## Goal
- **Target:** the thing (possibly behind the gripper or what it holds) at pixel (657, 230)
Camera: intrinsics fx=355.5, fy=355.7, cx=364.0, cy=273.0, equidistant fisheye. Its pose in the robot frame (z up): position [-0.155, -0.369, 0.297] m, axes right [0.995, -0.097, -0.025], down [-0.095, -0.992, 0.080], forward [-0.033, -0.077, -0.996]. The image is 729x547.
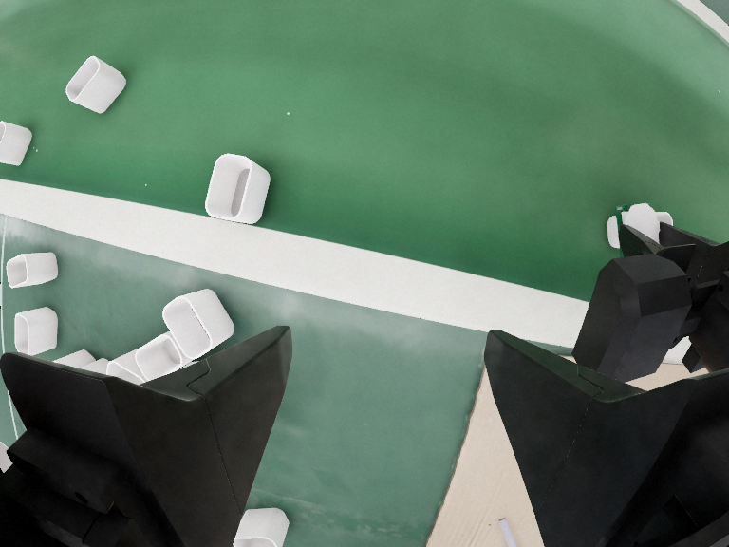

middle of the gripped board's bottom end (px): x=635, y=230
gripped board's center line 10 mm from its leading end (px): x=644, y=230
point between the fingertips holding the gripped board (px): x=637, y=230
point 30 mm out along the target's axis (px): x=683, y=229
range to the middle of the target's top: 30.4 cm
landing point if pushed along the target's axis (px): x=632, y=230
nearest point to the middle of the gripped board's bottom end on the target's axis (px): x=660, y=229
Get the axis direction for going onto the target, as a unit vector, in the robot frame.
[0.00, 0.00, -1.00]
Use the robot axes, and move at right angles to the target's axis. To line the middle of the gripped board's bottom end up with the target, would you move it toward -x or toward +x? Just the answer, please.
+x
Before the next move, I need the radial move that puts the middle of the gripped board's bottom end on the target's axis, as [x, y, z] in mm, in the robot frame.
[28.5, -0.8, 0.0]
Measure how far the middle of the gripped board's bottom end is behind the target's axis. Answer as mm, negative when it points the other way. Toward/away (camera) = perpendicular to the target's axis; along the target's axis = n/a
-28.5
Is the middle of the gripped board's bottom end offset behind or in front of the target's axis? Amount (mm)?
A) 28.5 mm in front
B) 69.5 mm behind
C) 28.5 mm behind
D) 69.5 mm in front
A
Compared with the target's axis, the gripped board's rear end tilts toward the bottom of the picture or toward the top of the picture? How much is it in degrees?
1 degree down
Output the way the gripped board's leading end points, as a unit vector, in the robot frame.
[-0.01, 0.01, -1.00]
